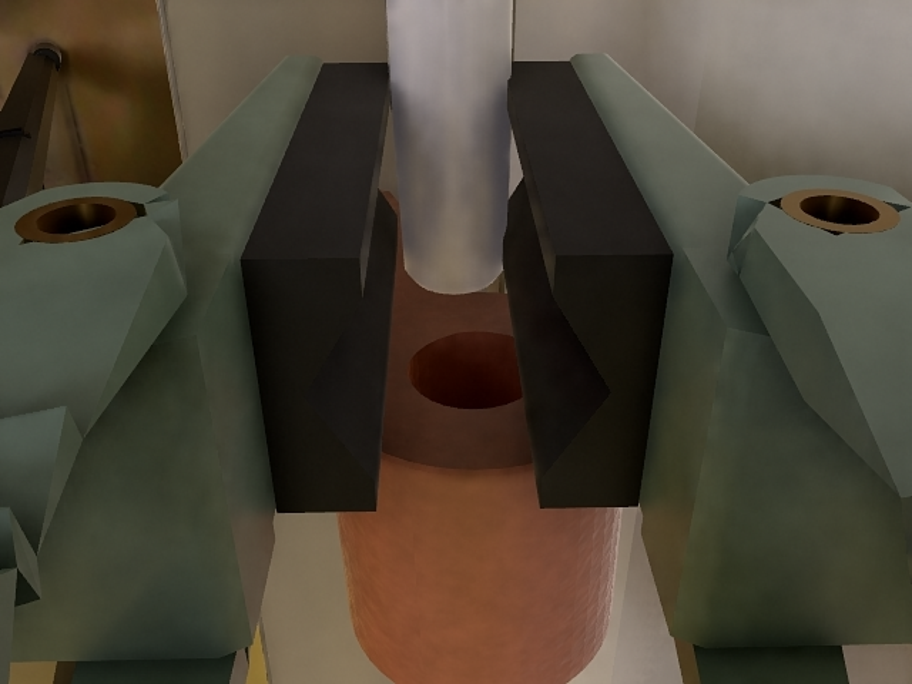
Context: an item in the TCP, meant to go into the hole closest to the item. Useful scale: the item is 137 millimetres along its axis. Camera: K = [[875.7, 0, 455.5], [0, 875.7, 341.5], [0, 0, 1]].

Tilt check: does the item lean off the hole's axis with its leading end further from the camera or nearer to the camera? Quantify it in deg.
0°
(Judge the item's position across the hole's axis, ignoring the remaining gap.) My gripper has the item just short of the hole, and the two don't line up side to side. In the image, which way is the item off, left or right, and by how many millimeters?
Left, 2 mm
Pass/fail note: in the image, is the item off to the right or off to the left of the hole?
Off to the left
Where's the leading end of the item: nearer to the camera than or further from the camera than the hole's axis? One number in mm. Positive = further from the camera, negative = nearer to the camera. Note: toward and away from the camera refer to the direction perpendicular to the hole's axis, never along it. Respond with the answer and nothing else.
3
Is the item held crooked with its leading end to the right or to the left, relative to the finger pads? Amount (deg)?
Right, 1°
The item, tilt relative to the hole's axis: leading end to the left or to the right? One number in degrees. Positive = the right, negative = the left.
0
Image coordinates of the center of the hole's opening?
(476, 367)
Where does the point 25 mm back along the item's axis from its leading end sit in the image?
(450, 65)
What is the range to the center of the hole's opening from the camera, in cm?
11.0 cm
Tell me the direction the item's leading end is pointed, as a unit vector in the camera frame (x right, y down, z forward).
[0.02, 0.84, 0.54]
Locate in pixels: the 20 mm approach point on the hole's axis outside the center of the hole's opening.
(474, 222)
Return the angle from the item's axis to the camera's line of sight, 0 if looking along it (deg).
62°
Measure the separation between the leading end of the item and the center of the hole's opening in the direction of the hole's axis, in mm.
12 mm
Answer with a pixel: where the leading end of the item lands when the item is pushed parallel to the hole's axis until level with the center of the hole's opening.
(457, 356)
